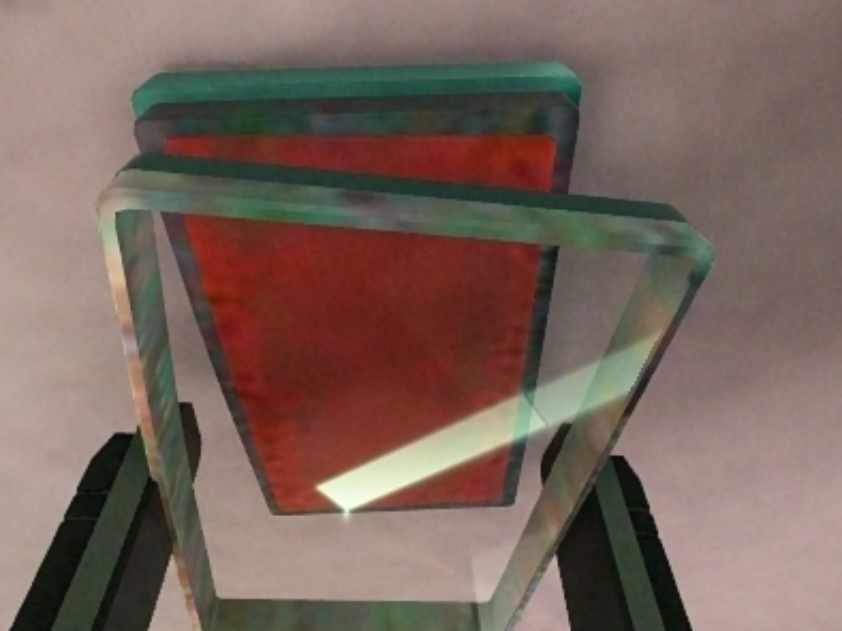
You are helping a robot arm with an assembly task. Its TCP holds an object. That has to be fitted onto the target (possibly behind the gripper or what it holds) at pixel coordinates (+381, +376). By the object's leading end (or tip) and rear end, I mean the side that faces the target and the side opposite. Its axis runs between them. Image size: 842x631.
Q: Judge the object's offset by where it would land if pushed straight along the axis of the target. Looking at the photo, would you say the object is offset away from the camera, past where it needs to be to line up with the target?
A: Yes

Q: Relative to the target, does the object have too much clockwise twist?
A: Yes.

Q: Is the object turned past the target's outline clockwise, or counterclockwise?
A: clockwise

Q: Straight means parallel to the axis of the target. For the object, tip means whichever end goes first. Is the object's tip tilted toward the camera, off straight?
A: No.
